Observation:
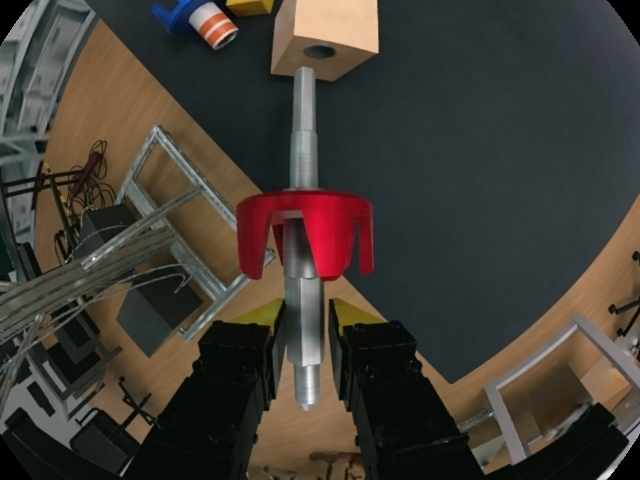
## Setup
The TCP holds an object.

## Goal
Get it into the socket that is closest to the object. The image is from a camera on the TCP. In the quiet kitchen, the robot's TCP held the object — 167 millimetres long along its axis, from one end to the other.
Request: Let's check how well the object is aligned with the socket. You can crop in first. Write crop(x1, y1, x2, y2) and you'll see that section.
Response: crop(230, 20, 350, 140)
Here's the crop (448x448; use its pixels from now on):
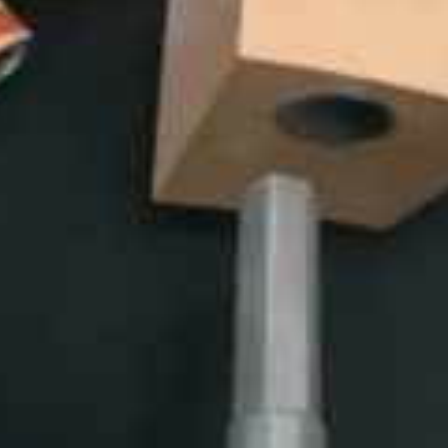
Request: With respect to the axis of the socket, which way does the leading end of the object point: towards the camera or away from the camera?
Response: Away
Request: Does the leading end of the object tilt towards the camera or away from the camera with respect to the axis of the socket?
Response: Away
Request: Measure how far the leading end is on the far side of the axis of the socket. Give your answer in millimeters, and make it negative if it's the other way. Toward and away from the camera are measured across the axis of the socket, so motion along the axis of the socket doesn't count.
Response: 0.5
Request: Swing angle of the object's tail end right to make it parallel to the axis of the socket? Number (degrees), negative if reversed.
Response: -1.6
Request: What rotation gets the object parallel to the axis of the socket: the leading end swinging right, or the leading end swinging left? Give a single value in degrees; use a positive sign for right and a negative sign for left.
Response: 1.6
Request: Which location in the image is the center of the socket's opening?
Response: (336, 120)
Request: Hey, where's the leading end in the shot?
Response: (279, 193)
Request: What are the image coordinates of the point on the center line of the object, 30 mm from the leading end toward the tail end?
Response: (277, 375)
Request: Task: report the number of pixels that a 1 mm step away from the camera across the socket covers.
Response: 2.9
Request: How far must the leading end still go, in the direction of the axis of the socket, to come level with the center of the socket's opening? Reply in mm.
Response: 11.9 mm
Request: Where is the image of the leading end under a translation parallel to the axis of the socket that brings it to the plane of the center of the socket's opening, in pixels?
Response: (283, 120)
